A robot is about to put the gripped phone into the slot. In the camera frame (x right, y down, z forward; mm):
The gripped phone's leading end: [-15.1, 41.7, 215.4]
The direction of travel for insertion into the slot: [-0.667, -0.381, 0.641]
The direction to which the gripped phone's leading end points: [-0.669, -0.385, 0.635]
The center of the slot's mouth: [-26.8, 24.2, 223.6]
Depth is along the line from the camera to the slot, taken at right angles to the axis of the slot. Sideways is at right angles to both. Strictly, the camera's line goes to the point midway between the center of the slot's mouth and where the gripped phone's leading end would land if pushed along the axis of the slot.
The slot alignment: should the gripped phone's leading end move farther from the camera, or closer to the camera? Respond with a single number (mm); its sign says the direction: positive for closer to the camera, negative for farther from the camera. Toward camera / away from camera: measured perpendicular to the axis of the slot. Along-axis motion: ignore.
7.7

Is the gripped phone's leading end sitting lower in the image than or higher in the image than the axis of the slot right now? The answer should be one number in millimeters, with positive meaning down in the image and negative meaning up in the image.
7.9

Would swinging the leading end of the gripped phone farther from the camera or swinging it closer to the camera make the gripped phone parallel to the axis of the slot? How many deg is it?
0°

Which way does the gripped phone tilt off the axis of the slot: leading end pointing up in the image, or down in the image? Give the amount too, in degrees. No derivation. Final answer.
0°
